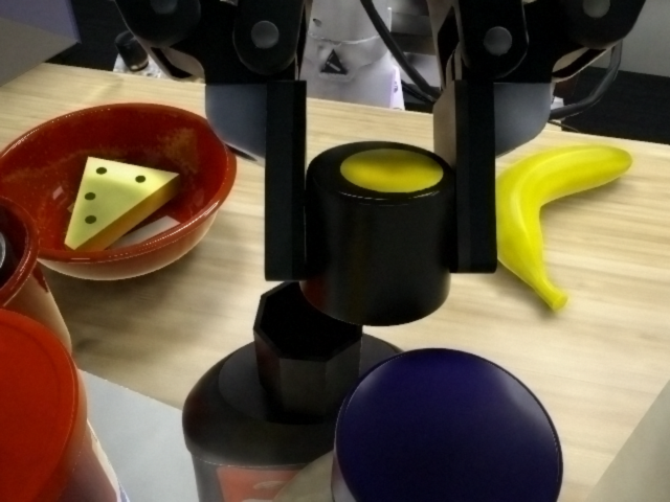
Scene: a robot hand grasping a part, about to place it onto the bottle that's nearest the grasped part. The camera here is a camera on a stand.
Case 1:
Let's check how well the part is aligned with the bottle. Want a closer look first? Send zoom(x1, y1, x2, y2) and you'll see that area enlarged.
zoom(230, 0, 640, 410)
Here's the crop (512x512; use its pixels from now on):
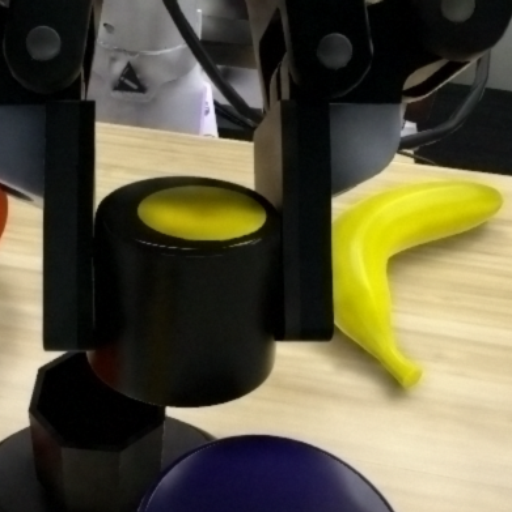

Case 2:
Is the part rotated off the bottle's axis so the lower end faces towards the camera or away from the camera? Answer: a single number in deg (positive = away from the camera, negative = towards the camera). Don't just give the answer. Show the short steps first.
If it were straight, the part would be seen about 42° from end-on
It's seen about 55° from end-on
Its rear end leans 55 - 42 = 13° away from the camera, so its lower end points towards the camera
=> -13
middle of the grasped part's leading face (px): [180, 349]
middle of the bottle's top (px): [99, 394]
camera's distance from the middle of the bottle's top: 14.6 cm
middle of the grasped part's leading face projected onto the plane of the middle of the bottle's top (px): [175, 400]
